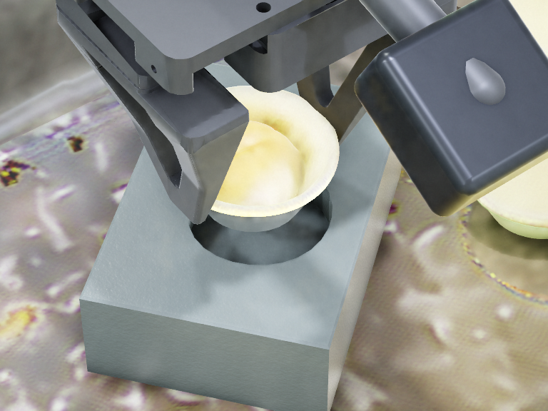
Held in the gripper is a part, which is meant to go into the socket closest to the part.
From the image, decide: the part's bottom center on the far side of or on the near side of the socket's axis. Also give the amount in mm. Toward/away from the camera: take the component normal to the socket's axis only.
Far side, 4.2 mm
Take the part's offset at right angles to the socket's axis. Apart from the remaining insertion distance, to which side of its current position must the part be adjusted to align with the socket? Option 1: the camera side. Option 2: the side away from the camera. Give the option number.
1
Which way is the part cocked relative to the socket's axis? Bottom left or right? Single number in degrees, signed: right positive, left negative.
-1
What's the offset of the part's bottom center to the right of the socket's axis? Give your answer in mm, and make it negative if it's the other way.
-2.2
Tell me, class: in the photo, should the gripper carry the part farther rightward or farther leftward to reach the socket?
It should carry it farther rightward.
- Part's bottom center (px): [252, 194]
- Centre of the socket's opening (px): [259, 209]
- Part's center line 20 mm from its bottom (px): [252, 151]
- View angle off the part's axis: 42 deg
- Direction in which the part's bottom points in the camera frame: [-0.02, 0.66, 0.75]
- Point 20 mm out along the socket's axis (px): [258, 165]
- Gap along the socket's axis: 2.3 mm
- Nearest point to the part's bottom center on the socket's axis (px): [259, 204]
